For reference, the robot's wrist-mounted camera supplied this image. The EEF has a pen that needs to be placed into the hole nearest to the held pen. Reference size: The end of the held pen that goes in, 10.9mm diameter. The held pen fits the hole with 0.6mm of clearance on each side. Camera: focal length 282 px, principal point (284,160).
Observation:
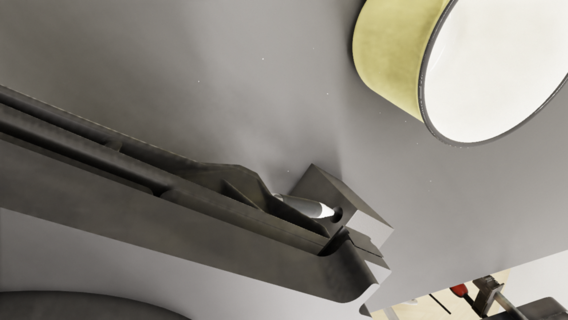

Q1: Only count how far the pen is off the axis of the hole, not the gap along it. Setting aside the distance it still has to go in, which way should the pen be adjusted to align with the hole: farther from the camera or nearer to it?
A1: Nearer
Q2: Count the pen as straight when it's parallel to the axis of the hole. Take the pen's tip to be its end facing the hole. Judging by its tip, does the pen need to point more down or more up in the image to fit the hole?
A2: down
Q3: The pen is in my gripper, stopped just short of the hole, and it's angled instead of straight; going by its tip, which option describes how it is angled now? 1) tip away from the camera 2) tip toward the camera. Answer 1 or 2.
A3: 1
